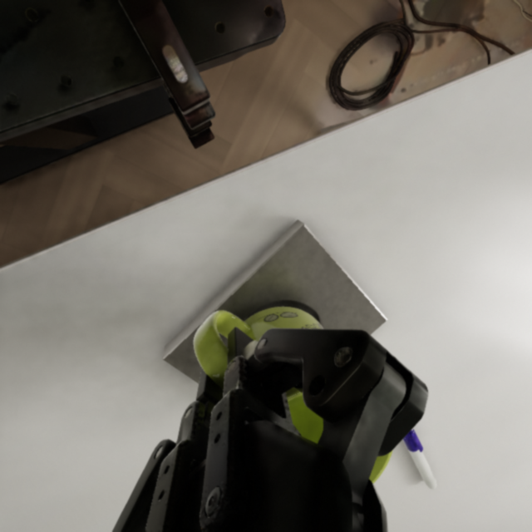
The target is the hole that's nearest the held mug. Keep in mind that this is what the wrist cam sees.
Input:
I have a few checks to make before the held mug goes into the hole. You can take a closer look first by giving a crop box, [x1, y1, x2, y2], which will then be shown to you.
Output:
[150, 250, 400, 500]
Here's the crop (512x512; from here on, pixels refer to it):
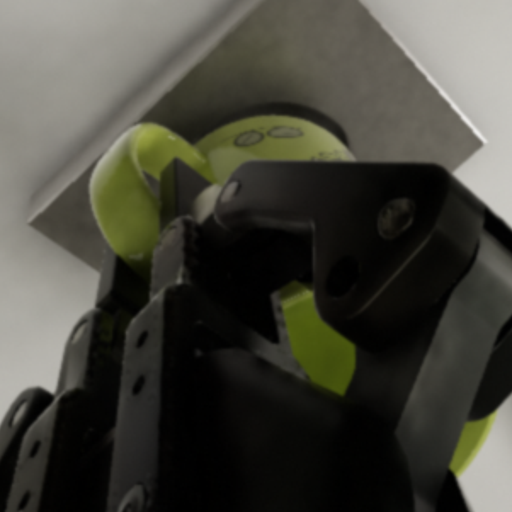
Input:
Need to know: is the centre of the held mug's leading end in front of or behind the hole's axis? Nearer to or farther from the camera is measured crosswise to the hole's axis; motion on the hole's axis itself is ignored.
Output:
in front
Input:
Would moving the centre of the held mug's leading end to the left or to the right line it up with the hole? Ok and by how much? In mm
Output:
4.9 mm right
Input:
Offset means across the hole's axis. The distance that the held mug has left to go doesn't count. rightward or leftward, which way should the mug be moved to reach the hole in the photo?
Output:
rightward
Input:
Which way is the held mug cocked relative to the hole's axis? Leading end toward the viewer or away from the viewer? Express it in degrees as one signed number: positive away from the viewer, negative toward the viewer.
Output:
3
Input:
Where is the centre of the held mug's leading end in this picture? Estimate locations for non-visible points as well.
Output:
(262, 211)
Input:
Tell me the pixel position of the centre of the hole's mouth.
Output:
(267, 191)
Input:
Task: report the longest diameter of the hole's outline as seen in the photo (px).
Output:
197
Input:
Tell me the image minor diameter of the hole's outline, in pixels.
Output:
163
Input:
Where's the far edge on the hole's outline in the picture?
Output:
(296, 262)
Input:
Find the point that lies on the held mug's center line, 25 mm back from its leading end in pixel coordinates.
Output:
(278, 250)
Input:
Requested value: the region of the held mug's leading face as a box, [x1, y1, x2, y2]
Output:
[156, 114, 362, 300]
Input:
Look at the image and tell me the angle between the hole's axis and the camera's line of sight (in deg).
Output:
37
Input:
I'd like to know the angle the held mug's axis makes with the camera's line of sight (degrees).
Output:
35
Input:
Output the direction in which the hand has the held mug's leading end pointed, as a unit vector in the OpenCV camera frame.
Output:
[-0.18, -0.28, 0.94]
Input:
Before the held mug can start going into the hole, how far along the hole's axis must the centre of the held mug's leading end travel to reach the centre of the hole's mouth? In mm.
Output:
22.5 mm
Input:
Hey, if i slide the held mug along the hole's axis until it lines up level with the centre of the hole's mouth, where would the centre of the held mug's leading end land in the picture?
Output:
(250, 180)
